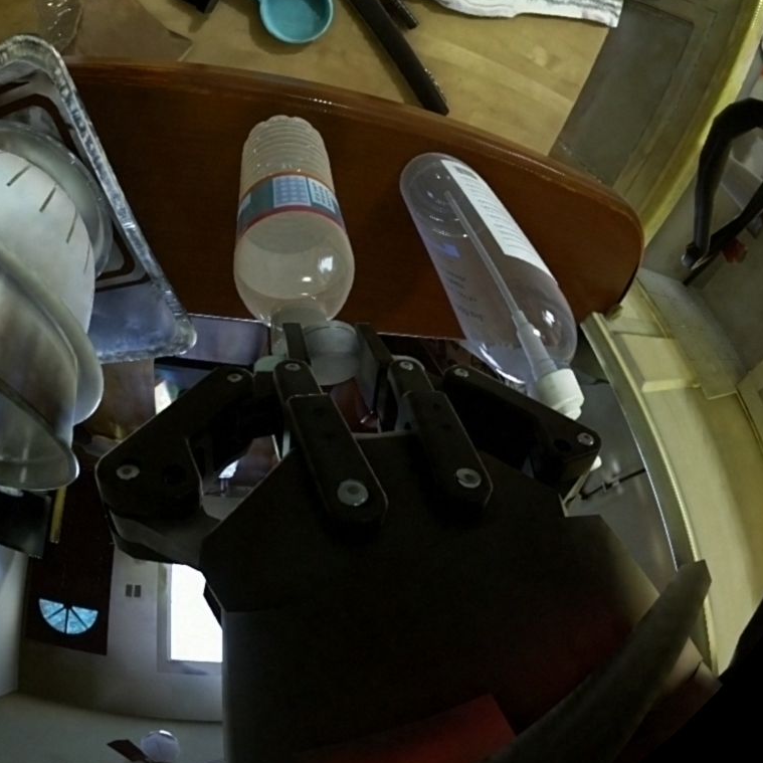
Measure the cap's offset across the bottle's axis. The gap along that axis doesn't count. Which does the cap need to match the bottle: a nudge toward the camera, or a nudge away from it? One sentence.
It needs a nudge away from the camera.

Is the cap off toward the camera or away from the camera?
toward the camera

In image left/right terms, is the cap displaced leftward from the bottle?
No

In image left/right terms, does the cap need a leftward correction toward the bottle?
Yes

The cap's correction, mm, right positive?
-11 mm
